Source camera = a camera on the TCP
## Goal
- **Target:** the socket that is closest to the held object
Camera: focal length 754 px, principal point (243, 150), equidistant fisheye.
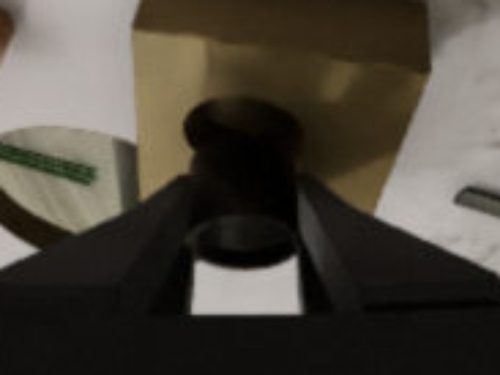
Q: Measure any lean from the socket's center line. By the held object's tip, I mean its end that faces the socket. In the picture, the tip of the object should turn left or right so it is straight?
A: right
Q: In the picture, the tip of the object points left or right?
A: left
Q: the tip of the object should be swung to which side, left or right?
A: right
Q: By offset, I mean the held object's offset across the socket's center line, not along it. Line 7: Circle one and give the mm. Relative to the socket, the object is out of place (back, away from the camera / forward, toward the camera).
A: Back, away from the camera, 7.4 mm
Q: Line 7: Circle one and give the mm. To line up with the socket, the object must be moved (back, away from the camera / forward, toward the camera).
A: Forward, toward the camera, 7.4 mm
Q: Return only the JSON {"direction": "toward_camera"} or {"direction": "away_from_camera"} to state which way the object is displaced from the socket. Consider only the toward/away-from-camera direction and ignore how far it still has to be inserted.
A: {"direction": "away_from_camera"}
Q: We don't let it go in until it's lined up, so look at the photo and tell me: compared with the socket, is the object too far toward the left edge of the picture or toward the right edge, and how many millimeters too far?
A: Toward the right edge, 1.1 mm
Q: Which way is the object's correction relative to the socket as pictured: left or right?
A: Left
